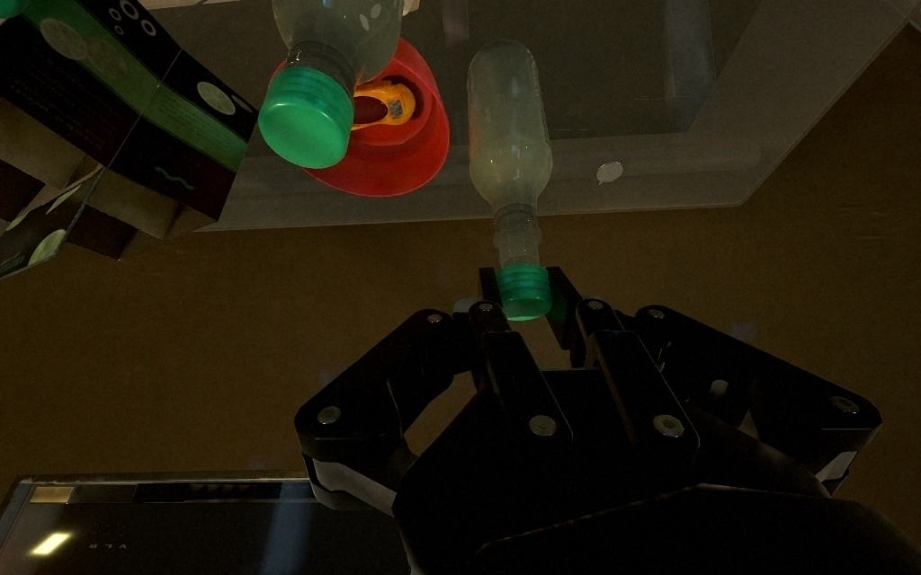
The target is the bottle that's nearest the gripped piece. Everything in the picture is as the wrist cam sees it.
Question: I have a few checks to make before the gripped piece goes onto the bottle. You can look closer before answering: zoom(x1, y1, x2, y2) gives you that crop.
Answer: zoom(450, 180, 590, 320)
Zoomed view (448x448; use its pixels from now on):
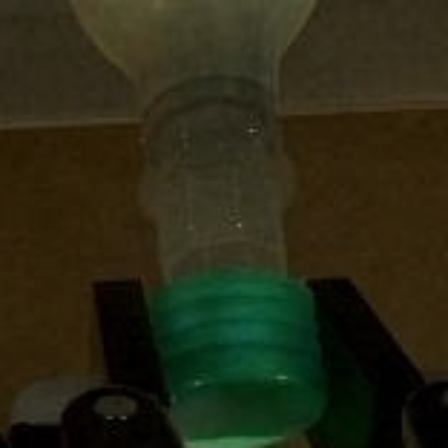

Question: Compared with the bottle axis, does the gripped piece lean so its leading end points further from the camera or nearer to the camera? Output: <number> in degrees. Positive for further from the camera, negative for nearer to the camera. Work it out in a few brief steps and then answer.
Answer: Leading end at [223, 310]
10 mm back along its center line: [230, 373]
If it were straight, that would be at [229, 373]
The difference has a component of 1.2 px further from the camera
At about 3.23 px/mm, that's 1.2 / 3.23 = 0.4 mm
Its tail end leans asin(0.4 / 10) = 2° that way, so its leading end points nearer to the camera
Answer: -2

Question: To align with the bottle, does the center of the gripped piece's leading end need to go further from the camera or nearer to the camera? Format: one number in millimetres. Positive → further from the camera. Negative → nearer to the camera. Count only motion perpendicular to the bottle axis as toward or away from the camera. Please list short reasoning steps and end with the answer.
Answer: Leading end at [223, 310], bottle at [224, 272]
Gap along the axis ≈ 13.0 mm
Pushed straight on, it lands at [216, 235]
Its miss has a component of 37.5 px nearer to the camera
Scale that way ≈ 3.53 px/mm
Offset = 37.5 / 3.53 = 10.6 mm
Answer: 10.6
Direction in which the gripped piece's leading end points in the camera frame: [-0.03, -0.89, 0.45]
